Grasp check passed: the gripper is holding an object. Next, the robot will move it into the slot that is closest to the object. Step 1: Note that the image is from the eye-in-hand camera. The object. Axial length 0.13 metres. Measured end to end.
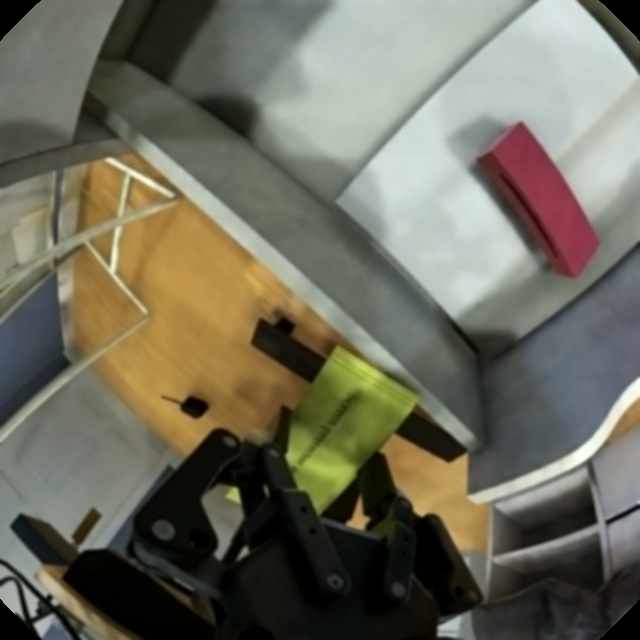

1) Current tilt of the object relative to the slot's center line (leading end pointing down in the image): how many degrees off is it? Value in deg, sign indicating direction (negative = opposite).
-12
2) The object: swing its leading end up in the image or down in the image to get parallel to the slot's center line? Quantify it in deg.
down, 12°
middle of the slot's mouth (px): (533, 217)
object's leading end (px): (382, 372)
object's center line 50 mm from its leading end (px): (330, 440)
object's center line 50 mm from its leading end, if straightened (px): (317, 427)
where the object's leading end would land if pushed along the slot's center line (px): (532, 215)
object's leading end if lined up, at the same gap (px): (383, 373)
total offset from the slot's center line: 1 mm
